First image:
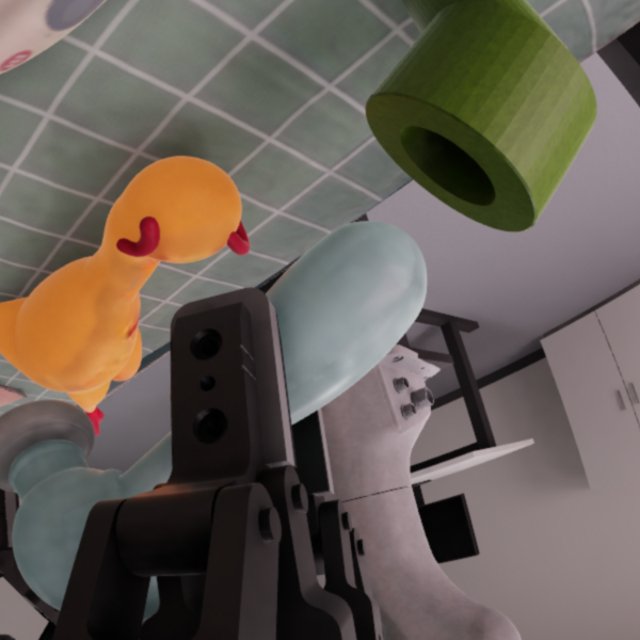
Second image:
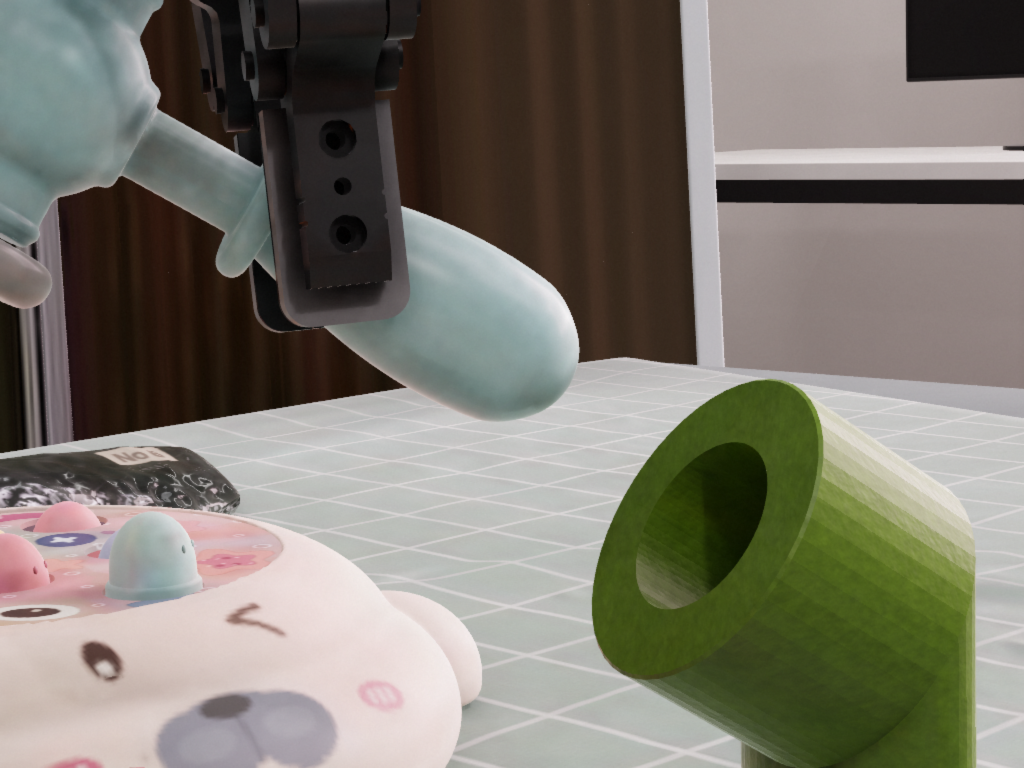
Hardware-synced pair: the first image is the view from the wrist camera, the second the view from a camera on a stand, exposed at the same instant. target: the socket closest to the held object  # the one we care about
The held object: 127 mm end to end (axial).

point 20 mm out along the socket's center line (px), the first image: (409, 219)
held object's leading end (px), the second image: (568, 382)
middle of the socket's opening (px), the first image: (447, 167)
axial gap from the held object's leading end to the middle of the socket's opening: 29.5 mm
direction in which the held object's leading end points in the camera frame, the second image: [0.86, 0.47, 0.21]
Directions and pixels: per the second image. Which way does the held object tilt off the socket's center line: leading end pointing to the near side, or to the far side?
near side
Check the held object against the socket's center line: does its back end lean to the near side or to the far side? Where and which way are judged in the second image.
far side
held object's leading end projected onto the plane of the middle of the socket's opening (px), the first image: (472, 152)
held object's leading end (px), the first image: (408, 240)
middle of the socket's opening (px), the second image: (700, 524)
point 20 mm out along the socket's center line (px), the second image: (618, 473)
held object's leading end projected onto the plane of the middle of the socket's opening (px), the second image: (685, 456)
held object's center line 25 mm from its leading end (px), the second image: (452, 318)
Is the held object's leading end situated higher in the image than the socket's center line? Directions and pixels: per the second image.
yes
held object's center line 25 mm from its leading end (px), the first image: (338, 310)
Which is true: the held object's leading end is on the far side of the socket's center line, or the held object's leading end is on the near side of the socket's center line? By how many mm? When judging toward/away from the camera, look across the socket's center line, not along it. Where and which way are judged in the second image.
17.9 mm to the far side
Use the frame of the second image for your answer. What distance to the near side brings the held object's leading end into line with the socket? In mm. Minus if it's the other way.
+17.9
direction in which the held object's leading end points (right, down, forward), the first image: [0.72, -0.66, 0.19]
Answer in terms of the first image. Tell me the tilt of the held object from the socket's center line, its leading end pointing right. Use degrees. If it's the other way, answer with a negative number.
+7
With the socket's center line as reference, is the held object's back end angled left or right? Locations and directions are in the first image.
left
